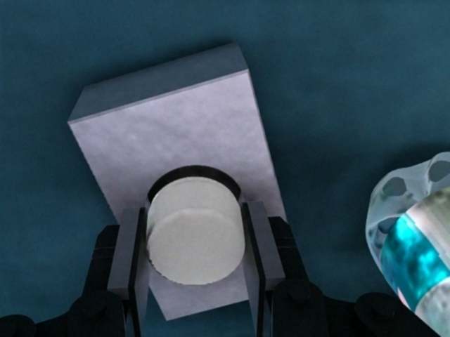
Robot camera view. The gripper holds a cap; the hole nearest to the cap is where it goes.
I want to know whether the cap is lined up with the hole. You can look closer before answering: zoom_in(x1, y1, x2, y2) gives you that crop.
zoom_in(120, 150, 290, 320)
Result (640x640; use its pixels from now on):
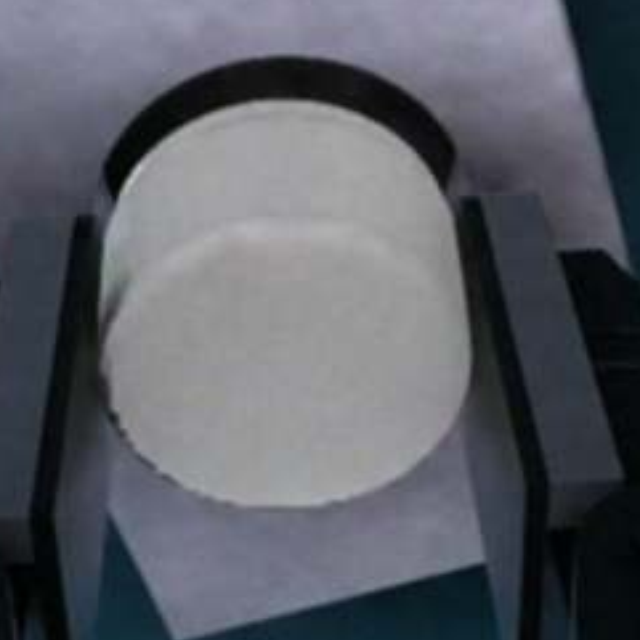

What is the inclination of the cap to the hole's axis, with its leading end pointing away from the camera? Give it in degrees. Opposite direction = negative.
0

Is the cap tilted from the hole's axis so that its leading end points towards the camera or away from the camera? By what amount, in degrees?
0°

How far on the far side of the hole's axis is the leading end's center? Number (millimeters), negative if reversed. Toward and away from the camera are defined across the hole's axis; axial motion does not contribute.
2

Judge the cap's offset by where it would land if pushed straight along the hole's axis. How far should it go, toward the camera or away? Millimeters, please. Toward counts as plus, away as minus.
+2 mm
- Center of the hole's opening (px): (283, 218)
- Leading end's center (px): (281, 241)
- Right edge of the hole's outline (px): (470, 207)
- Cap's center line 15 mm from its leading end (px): (285, 348)
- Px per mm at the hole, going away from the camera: 9.2
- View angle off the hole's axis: 35°

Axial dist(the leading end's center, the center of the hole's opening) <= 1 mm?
Yes
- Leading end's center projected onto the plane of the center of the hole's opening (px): (281, 237)
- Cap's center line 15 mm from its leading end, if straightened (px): (286, 348)
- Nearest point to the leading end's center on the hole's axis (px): (283, 221)
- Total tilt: 1°
